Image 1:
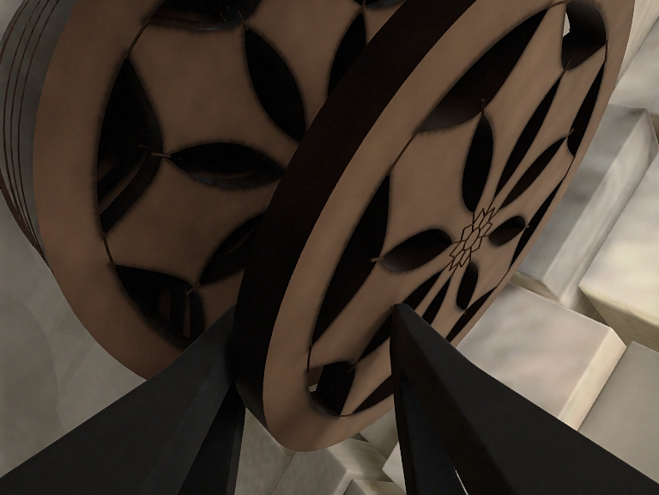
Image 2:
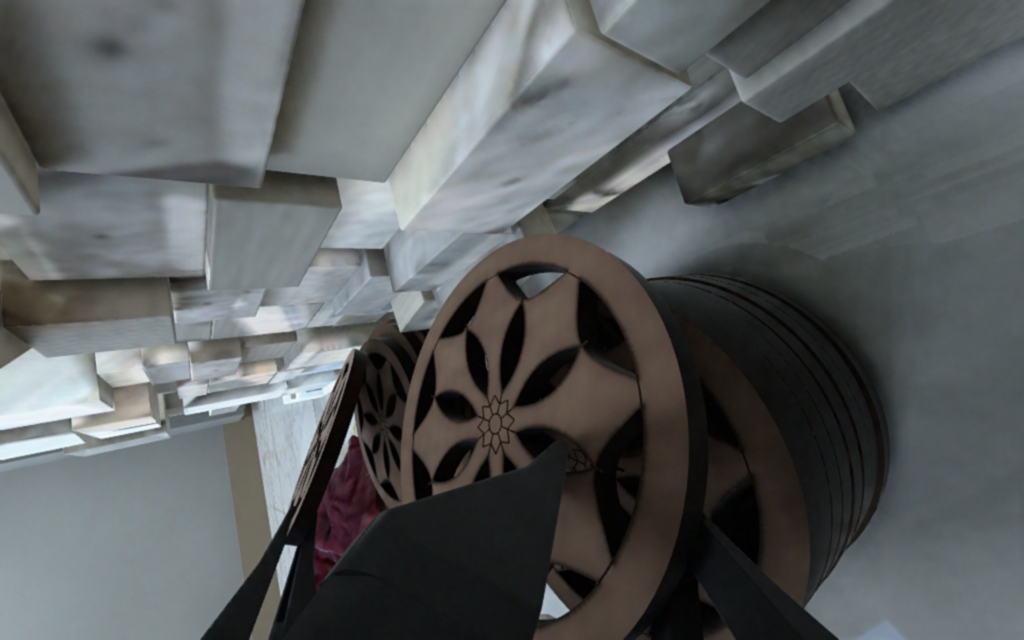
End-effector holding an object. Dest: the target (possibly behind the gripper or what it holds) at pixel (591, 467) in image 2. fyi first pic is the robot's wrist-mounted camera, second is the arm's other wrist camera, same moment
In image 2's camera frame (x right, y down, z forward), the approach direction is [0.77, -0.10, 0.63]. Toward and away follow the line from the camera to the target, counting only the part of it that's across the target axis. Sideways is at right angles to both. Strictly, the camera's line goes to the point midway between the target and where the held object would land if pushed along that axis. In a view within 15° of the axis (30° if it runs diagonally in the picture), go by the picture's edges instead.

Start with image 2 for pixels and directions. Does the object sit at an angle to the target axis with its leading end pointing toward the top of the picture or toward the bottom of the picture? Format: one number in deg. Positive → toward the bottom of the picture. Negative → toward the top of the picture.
+16

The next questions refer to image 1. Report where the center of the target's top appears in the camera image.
(322, 179)

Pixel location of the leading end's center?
(441, 220)

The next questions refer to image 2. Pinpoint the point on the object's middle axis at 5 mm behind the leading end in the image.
(505, 424)

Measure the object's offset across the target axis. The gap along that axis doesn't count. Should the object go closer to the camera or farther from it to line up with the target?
Closer

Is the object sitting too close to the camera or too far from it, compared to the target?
Too far

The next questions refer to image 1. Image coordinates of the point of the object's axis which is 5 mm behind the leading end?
(456, 229)

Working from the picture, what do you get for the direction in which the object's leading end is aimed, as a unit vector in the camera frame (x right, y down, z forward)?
[-0.70, -0.52, 0.49]

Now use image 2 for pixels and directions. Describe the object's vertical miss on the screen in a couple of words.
Too far up

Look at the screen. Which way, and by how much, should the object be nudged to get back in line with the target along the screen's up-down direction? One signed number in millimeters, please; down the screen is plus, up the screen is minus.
+23.4 mm

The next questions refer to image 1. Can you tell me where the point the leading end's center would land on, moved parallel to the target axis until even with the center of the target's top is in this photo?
(381, 196)

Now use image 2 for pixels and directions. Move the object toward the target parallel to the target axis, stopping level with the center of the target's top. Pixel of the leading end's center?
(562, 409)

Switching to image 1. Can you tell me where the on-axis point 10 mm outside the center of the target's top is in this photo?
(345, 188)

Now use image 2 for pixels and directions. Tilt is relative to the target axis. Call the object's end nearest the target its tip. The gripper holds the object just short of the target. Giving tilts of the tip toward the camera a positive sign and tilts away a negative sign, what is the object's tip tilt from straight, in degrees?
-9°

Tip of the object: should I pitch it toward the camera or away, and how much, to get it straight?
Toward, 9°

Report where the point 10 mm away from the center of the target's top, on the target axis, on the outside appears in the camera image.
(573, 476)

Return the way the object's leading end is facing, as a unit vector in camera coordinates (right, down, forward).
[0.75, 0.23, 0.62]

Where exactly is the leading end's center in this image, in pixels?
(516, 425)
